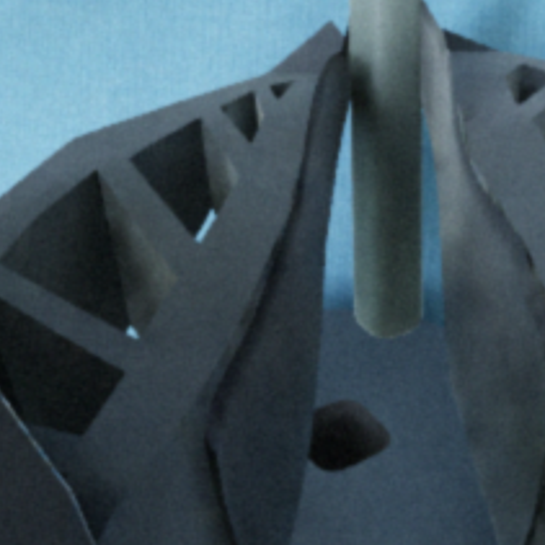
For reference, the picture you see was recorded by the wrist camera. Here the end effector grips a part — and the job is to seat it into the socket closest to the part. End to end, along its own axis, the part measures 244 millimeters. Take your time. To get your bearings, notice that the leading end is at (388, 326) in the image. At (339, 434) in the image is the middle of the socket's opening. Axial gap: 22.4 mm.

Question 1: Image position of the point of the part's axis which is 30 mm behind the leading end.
(386, 84)

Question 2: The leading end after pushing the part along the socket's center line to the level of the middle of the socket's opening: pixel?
(388, 450)

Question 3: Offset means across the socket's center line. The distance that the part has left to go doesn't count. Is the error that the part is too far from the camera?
No

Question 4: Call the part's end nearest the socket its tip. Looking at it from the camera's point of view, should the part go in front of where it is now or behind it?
behind

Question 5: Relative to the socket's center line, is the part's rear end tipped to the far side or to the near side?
Far side

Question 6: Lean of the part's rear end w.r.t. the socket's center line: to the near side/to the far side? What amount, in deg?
Far side, 9°

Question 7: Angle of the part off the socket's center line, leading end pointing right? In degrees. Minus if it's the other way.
0
